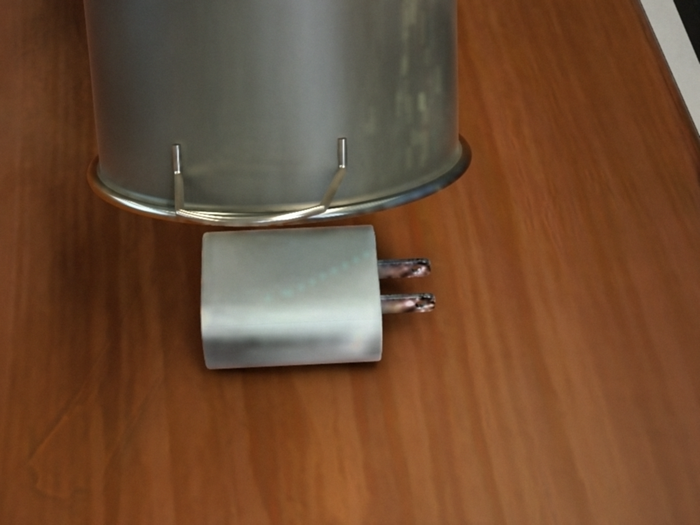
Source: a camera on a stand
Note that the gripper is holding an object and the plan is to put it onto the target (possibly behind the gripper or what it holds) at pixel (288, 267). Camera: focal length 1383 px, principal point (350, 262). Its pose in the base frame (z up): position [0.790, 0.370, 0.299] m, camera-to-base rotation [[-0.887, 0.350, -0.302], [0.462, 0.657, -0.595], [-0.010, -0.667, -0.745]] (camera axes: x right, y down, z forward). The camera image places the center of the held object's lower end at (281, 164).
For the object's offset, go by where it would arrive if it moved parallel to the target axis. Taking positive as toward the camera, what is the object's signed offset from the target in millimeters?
-4.6 mm
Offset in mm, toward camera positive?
-4.6 mm
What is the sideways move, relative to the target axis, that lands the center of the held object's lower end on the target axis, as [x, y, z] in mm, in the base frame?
[1.6, 4.4, 0.0]
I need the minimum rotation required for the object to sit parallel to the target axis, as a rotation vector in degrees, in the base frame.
[-25, 11, 0]
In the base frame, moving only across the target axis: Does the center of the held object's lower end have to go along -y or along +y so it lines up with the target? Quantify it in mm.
+y, 4.4 mm
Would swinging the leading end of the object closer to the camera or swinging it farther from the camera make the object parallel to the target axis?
Farther
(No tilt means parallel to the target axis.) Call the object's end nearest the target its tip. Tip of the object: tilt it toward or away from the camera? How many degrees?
Away, 28°
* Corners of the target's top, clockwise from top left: (200, 230), (374, 223), (381, 306), (198, 314)
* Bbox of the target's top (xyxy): [198, 223, 381, 314]
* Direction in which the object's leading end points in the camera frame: [0.04, 0.94, 0.35]
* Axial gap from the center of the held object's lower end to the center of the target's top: 34.1 mm
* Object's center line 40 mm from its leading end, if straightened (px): (272, 39)
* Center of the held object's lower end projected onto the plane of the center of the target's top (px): (287, 254)
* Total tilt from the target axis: 28°
